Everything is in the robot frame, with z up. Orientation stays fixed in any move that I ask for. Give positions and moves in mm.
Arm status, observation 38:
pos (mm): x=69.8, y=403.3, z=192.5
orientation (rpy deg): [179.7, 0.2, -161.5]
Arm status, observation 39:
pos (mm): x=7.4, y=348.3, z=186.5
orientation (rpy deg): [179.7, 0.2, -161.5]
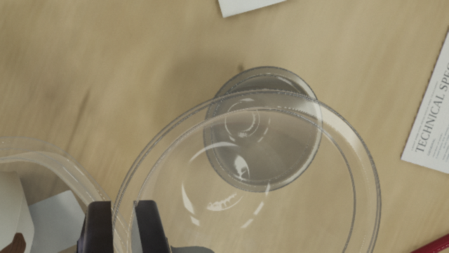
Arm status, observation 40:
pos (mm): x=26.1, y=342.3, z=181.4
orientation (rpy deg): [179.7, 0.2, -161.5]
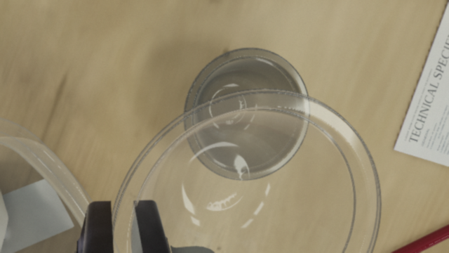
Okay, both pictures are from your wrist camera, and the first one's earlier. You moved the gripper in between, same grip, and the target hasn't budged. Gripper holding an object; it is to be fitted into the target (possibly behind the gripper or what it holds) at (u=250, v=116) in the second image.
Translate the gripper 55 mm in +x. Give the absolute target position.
x=81.1, y=342.3, z=181.4
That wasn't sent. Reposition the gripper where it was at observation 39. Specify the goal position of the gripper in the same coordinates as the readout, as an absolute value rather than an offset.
x=7.4, y=348.3, z=186.5
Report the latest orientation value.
[179.7, 0.2, -161.5]
